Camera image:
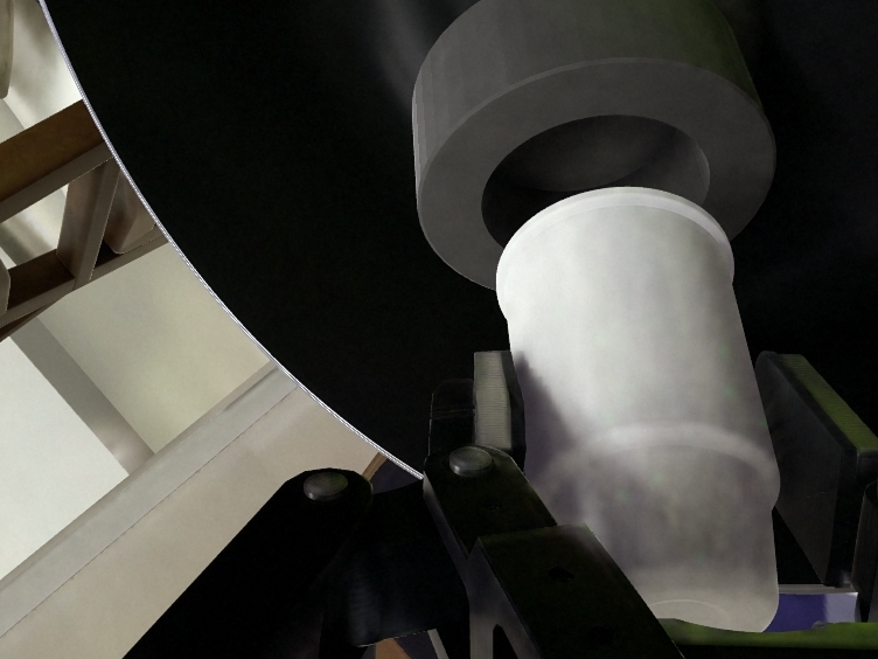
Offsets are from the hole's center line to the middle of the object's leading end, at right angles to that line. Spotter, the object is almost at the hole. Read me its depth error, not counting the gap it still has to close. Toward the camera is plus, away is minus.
+10.1 mm
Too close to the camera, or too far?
Too close.
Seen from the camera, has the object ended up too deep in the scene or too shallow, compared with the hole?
Too shallow
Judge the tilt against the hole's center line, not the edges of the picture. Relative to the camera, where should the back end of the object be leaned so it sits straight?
Away from the camera
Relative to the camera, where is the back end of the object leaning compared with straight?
Toward the camera
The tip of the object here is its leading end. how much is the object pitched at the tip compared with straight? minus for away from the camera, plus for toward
-10°
